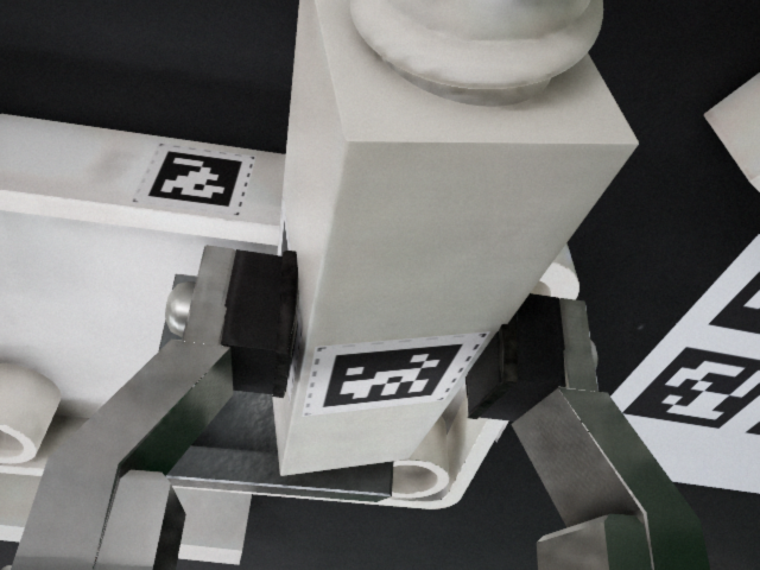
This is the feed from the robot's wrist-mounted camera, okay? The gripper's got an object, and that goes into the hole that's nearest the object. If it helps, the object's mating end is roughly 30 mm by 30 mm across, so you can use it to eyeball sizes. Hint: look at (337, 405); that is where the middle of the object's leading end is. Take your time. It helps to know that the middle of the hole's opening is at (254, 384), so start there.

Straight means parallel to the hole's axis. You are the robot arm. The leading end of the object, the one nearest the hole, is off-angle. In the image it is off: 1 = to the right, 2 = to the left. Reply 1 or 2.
2
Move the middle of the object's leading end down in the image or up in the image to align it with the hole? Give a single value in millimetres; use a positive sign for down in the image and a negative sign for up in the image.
-6.8
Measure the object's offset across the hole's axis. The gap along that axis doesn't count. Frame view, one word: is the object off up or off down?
down
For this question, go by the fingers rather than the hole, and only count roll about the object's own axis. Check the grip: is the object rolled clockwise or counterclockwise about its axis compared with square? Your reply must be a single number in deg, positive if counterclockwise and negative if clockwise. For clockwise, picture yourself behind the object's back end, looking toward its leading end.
13
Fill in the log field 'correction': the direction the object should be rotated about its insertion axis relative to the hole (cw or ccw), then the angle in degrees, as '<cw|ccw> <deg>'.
cw 13
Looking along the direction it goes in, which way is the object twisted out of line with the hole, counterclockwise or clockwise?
It's twisted 13° counterclockwise out of line.
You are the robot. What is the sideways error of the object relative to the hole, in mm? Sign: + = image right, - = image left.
+20.6 mm
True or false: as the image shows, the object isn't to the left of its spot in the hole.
True
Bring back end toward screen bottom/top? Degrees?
Toward screen bottom, 11°
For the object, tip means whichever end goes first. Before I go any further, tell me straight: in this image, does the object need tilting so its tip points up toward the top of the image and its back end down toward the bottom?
Yes
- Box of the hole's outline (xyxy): [175, 316, 325, 456]
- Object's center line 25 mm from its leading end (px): (353, 358)
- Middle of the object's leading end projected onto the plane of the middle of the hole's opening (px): (334, 412)
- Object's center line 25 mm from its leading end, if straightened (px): (344, 381)
